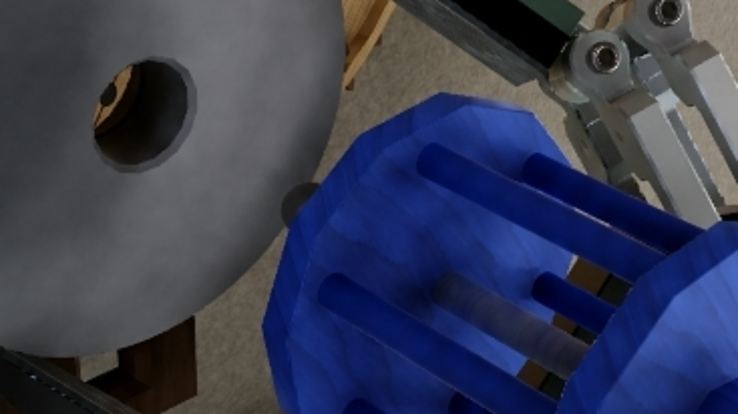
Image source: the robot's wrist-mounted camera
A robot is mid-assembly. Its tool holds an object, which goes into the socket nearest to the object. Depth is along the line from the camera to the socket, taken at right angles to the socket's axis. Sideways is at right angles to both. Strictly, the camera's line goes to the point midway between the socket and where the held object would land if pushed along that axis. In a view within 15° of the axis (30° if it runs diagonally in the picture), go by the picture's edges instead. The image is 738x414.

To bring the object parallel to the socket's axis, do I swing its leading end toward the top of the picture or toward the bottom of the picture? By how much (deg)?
0 degrees
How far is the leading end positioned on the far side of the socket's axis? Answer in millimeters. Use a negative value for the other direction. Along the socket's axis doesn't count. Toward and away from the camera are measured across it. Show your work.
Leading end at (291, 200), socket at (146, 115)
Gap along the axis ≈ 30.7 mm
Pushed straight in, it lands at (157, 123)
Its miss has a component of 14.0 px further from the camera
Scale that way ≈ 5.1 px/mm
Offset = 14.0 / 5.1 = 2.7 mm
So: 2.7
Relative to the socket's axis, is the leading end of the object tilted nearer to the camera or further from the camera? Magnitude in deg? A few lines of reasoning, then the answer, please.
If it were straight, the object would be seen about 49° from end-on
It's seen about 44° from end-on
Its tail end leans 49 - 44 = 5° nearer to the camera, so its leading end points further from the camera
So: 5 degrees further
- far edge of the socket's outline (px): (183, 136)
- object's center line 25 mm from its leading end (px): (410, 267)
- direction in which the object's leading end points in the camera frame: [-0.74, -0.35, 0.57]
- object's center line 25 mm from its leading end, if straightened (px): (417, 271)
